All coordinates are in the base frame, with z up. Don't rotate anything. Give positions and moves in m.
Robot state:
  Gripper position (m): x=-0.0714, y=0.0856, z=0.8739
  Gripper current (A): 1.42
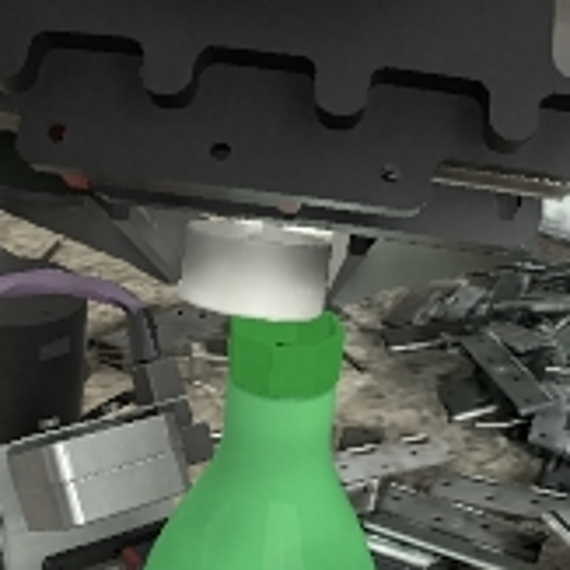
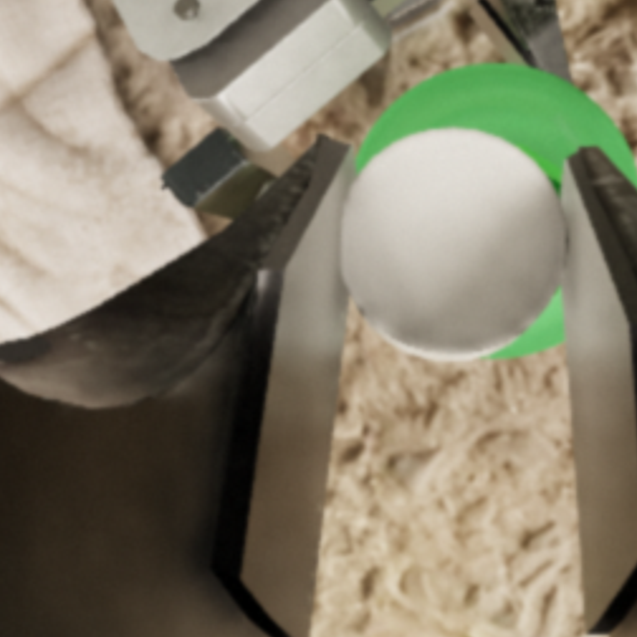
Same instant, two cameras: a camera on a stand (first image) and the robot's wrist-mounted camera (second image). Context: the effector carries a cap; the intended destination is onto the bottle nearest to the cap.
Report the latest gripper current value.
1.42 A
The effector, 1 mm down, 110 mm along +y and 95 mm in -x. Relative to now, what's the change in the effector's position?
x=-0.0950, y=0.1100, z=-0.0010
